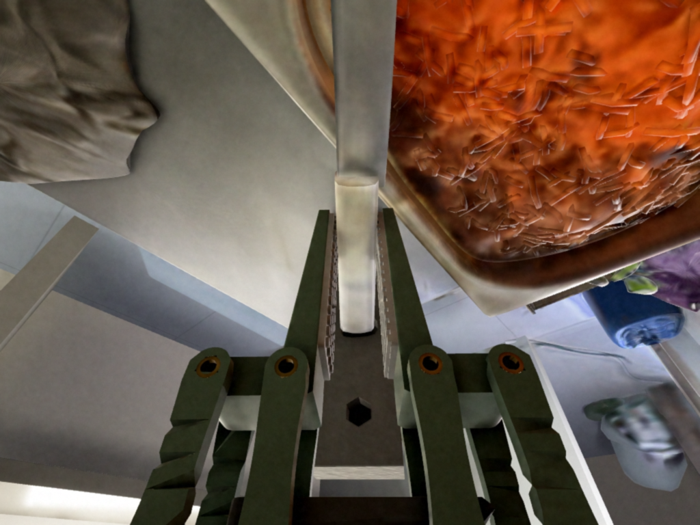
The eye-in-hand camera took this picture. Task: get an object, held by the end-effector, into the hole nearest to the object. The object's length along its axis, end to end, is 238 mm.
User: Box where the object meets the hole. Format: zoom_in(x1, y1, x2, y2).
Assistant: zoom_in(280, 240, 430, 390)
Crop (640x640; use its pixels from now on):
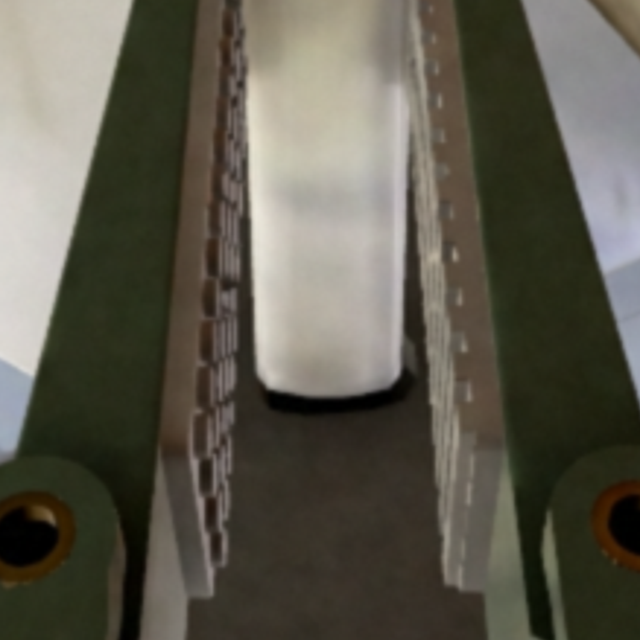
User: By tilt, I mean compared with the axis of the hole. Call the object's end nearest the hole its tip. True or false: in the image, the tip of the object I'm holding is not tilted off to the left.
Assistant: False
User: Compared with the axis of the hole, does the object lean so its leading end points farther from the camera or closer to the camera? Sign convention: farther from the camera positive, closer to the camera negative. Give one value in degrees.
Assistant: 5.6
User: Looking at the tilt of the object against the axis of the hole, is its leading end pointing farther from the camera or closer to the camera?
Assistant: Farther
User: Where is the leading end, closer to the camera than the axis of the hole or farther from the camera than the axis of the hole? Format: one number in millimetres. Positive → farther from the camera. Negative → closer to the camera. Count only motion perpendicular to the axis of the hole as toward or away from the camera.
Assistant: -8
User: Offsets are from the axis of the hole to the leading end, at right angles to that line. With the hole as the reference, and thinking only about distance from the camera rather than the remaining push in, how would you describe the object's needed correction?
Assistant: Further from the camera
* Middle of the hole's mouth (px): (336, 368)
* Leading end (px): (328, 375)
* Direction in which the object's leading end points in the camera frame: [0.02, 0.64, 0.77]
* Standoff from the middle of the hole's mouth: 11 mm
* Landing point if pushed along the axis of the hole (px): (336, 411)
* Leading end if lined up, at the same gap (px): (328, 332)
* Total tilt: 8.1 deg
